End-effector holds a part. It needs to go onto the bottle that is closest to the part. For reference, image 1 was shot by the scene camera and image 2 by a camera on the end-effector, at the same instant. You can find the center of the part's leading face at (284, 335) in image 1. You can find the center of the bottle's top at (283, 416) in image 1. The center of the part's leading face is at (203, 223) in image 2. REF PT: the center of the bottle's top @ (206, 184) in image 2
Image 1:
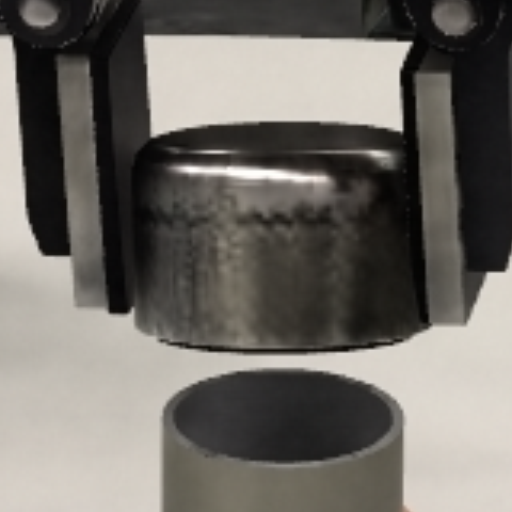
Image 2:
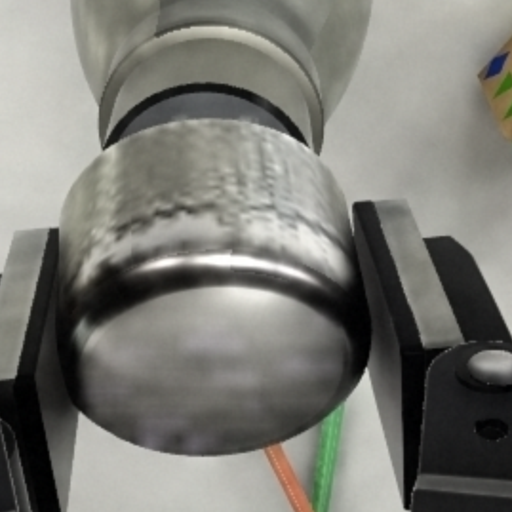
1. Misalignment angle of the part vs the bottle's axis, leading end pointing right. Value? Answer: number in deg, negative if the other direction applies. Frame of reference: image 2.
-6
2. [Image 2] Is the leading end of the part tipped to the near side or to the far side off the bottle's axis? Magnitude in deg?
Near side, 14°
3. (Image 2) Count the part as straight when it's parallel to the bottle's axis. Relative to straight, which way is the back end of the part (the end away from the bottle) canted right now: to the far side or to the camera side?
Far side
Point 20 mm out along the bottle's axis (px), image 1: (283, 276)
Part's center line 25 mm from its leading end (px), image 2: (214, 366)
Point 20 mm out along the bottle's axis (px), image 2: (202, 254)
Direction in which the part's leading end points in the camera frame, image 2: [-0.06, -0.67, 0.74]
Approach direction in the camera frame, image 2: [0.02, -0.47, 0.88]
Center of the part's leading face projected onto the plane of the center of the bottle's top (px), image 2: (206, 184)
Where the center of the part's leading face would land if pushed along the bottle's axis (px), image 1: (283, 416)
